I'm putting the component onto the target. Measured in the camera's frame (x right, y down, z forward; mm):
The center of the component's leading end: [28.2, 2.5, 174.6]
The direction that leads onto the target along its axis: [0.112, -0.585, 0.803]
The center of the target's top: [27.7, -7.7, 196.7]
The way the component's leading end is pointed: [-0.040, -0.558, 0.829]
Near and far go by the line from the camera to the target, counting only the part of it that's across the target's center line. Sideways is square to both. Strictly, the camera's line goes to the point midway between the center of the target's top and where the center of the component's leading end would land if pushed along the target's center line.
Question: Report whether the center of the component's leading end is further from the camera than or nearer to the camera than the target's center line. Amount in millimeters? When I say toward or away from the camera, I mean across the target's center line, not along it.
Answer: nearer, 4.4 mm
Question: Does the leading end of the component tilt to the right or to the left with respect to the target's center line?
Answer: left
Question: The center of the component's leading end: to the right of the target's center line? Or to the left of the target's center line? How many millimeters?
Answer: right, 3.6 mm
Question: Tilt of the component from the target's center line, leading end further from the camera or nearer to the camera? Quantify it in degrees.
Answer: further, 1.2 degrees
